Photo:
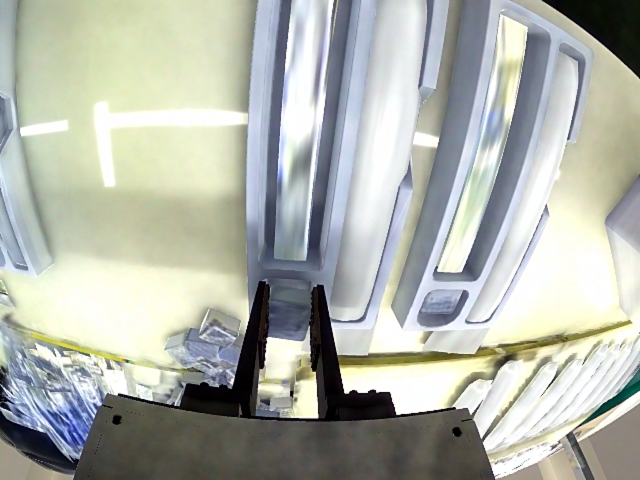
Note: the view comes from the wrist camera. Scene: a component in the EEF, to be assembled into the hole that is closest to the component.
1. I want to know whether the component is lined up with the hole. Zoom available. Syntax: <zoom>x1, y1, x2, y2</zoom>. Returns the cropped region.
<zoom>250, 240, 360, 350</zoom>
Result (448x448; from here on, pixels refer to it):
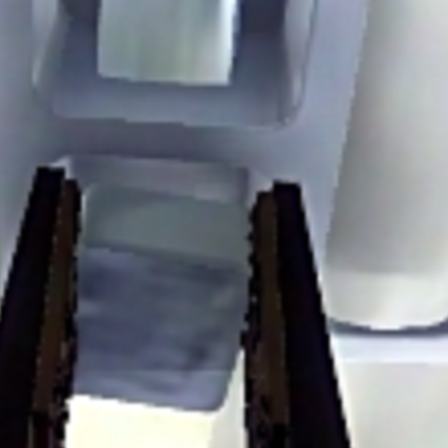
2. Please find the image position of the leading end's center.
[157, 265]
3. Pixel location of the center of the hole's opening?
[154, 246]
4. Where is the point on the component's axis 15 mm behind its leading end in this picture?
[154, 327]
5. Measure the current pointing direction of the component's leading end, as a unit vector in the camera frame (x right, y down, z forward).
[-0.05, -0.47, 0.88]
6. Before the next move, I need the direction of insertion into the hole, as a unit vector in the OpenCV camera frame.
[-0.04, -0.52, 0.85]
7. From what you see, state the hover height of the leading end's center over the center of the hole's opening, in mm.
4.5 mm
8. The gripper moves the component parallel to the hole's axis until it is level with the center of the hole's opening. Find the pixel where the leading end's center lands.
[158, 246]
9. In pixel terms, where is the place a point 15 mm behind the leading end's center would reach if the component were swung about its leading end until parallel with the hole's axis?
[153, 332]
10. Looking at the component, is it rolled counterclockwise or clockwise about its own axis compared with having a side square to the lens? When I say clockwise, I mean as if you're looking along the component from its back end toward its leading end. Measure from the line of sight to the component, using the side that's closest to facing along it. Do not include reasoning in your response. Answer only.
clockwise
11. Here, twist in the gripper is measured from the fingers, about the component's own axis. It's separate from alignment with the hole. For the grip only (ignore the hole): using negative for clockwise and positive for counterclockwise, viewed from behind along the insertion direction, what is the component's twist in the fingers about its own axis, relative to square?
-7.3°
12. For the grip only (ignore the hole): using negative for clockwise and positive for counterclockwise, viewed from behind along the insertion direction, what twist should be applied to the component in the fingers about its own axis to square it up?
7.3°
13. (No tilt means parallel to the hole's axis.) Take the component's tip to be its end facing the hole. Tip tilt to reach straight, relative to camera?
3.7° toward the camera.
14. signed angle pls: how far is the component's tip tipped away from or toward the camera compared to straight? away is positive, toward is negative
+3.7°
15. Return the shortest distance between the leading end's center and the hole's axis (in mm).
0.5 mm
